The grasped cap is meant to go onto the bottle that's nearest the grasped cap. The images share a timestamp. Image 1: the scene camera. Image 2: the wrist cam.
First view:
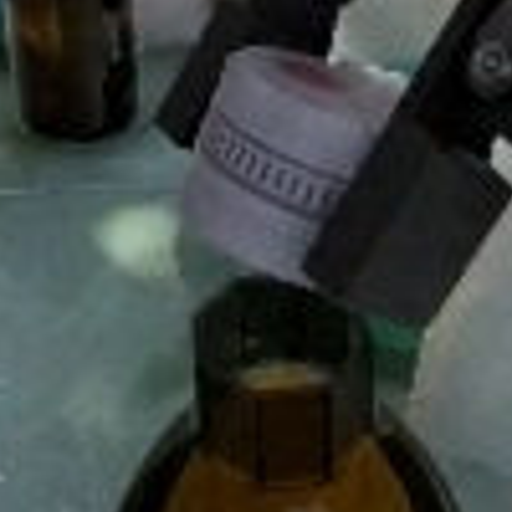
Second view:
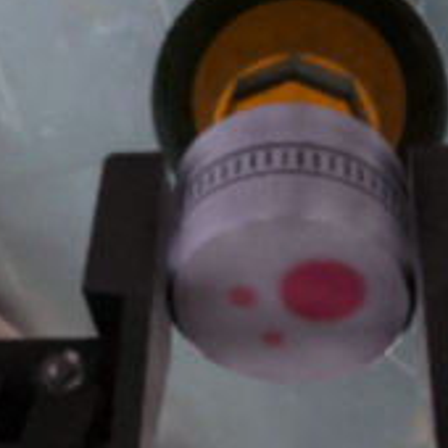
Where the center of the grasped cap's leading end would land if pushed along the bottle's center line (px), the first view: x=292, y=323
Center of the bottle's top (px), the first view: x=281, y=328
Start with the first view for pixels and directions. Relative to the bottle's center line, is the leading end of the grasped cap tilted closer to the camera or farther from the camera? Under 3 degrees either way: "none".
Closer
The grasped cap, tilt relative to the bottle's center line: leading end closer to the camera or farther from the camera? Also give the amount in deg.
Closer, 14.1 degrees
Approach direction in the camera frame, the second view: [0.11, -0.14, 0.98]
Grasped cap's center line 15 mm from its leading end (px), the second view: x=290, y=282
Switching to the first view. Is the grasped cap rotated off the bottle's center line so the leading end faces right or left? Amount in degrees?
Left, 21.6 degrees
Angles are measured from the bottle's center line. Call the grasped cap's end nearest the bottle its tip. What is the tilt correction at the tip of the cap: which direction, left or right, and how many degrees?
Right, 21.6°
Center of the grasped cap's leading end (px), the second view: x=290, y=196
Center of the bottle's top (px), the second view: x=292, y=157
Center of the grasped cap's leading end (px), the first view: x=289, y=229
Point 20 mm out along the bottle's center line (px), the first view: x=277, y=194
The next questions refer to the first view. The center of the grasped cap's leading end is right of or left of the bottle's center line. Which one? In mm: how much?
Right, 1.4 mm
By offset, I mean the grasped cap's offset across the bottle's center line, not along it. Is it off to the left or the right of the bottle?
right
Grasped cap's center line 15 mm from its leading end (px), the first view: x=332, y=116
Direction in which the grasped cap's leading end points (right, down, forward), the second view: [0.07, -0.55, 0.83]
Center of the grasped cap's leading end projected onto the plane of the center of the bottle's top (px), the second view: x=293, y=168
